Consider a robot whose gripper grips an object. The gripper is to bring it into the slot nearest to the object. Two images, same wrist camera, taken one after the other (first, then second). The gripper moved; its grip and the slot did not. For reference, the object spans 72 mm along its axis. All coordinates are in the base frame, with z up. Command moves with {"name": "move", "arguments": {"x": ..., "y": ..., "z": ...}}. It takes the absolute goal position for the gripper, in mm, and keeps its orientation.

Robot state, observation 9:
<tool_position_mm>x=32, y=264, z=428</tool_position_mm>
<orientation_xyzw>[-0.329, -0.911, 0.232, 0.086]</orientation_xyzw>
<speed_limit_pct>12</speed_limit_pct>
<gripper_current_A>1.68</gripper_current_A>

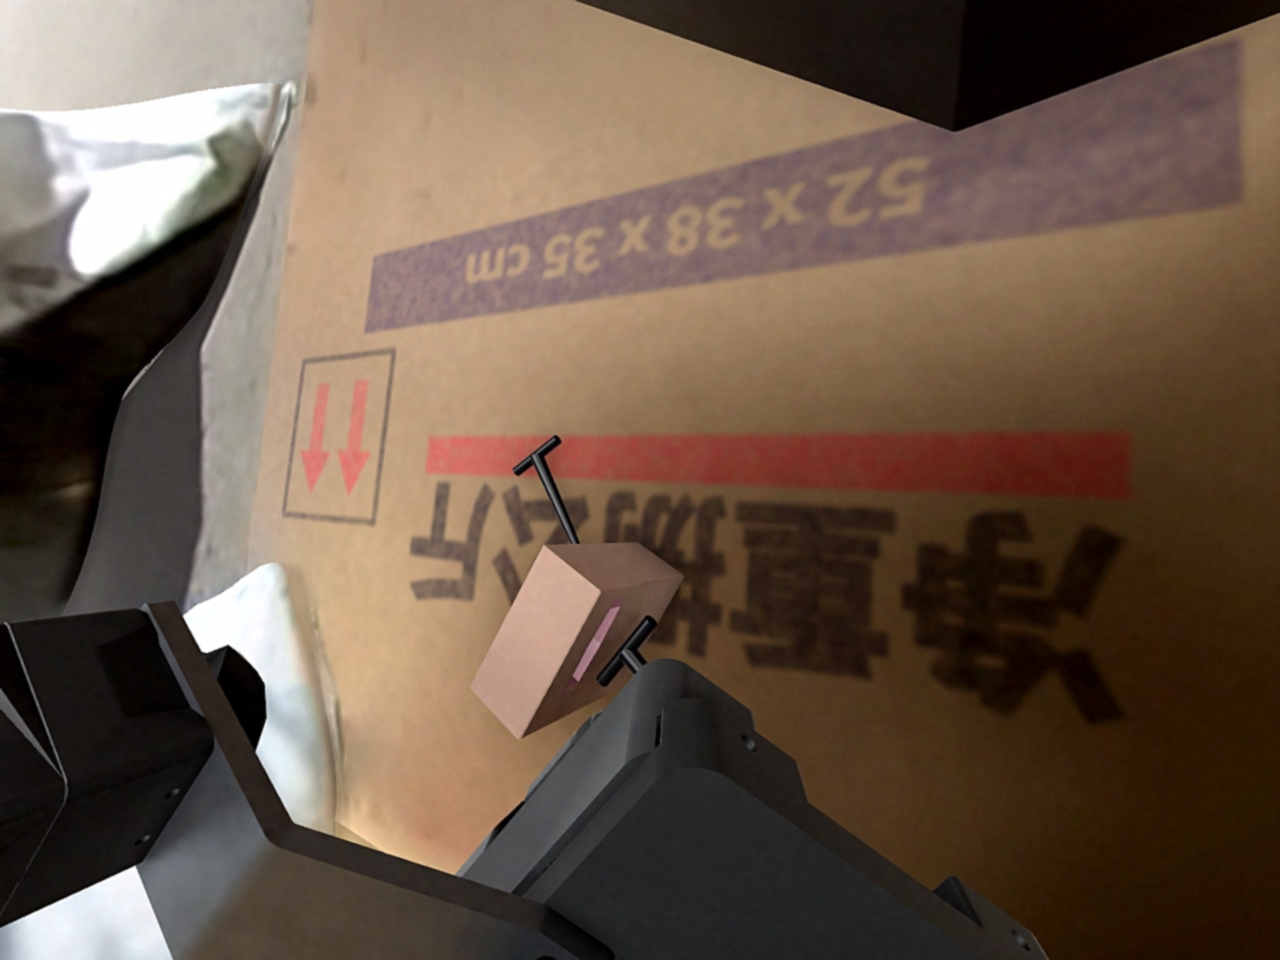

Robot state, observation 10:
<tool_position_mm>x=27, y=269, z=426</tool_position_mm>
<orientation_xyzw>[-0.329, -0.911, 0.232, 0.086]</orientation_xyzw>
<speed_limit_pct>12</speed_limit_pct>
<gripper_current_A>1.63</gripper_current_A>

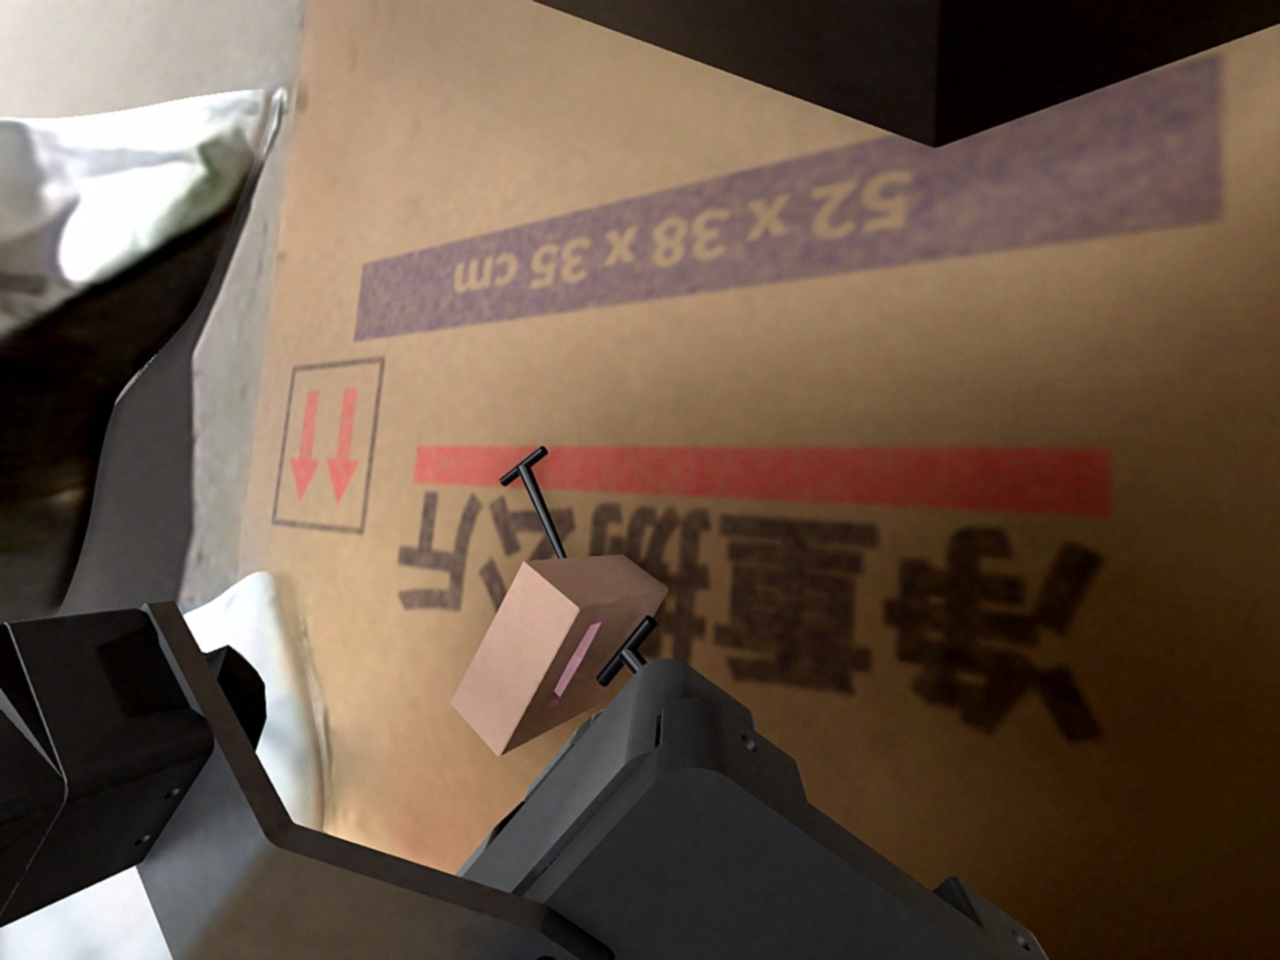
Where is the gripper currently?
x=27, y=269, z=426

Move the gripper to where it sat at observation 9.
{"name": "move", "arguments": {"x": 32, "y": 264, "z": 428}}
